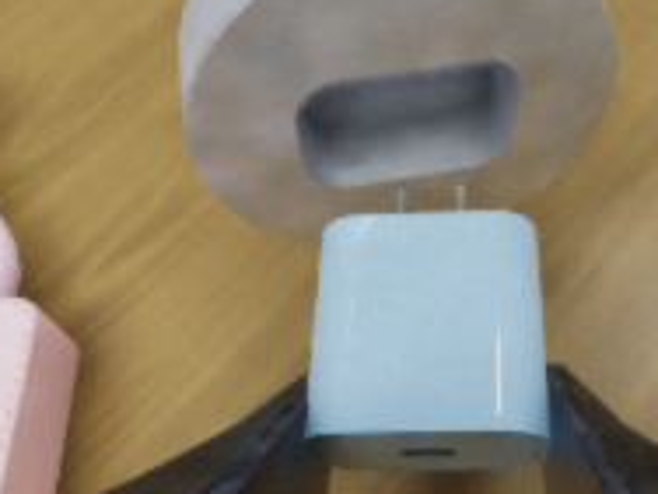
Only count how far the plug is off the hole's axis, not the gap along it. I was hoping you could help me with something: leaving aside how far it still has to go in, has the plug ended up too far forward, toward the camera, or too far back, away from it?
back

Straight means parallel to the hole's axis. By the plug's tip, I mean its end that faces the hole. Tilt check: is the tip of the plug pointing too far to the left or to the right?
right

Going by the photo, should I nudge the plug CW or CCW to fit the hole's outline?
Nudge it 6° CW.

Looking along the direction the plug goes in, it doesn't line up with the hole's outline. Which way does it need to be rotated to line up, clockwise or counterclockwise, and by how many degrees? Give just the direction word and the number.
clockwise 6

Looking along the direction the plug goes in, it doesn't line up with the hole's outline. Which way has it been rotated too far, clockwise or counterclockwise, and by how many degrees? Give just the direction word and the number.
counterclockwise 6
